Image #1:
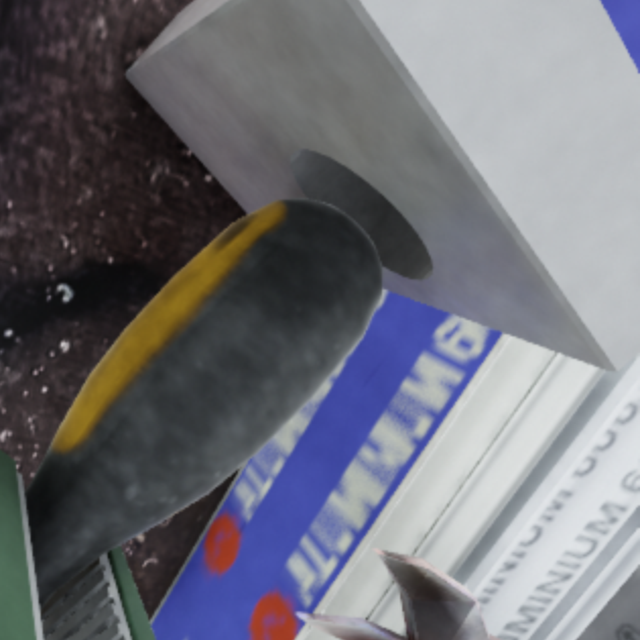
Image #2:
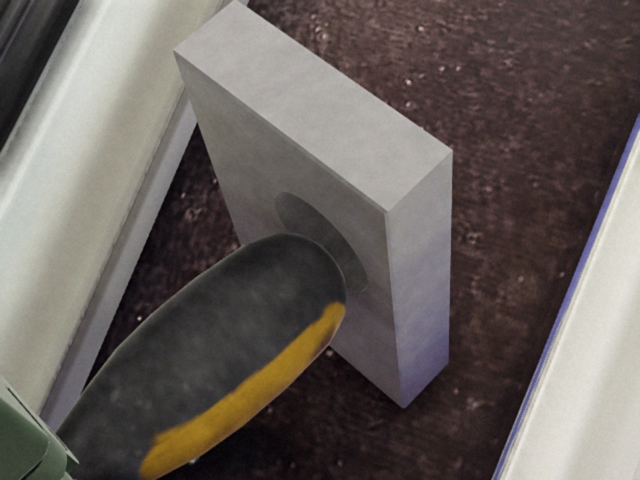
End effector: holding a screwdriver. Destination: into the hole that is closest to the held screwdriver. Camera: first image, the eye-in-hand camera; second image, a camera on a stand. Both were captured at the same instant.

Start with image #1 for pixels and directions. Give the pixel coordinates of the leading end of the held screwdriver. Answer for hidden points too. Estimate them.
[347, 226]
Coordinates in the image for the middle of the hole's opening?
[357, 216]
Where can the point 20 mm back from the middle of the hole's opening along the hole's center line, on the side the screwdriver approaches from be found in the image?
[271, 303]
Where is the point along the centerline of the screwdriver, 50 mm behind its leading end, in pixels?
[152, 431]
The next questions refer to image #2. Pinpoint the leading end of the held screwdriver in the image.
[327, 260]
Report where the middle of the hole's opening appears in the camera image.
[320, 242]
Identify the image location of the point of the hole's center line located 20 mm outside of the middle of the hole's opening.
[258, 300]
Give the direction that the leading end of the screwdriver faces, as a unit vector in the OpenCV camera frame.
[0.72, -0.60, 0.36]
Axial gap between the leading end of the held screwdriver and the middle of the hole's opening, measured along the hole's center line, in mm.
0.7 mm
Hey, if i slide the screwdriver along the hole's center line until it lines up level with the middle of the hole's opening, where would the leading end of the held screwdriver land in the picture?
[329, 258]
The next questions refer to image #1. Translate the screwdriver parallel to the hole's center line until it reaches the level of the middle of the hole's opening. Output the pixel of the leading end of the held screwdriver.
[350, 223]
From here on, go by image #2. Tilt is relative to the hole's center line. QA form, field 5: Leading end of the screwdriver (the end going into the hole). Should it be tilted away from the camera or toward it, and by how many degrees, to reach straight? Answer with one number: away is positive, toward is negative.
-4°
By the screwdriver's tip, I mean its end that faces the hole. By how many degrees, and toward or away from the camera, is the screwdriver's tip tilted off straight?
4 degrees, away from the camera.
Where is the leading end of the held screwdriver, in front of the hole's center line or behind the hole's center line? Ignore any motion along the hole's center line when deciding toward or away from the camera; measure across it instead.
behind
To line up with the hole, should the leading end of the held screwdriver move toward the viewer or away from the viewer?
toward
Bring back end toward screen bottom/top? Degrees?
Toward screen bottom, 3°
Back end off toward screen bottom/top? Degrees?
Toward screen top, 3°
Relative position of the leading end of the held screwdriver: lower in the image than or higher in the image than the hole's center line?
lower
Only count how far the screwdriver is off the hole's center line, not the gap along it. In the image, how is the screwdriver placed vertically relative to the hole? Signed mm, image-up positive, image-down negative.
-4.1 mm
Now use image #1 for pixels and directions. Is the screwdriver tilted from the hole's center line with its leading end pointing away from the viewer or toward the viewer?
away
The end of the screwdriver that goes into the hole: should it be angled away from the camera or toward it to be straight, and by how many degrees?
Toward the camera, 5°
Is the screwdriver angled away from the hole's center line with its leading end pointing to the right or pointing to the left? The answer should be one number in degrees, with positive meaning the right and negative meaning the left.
-1
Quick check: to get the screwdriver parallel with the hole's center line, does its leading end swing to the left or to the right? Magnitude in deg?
right, 1°
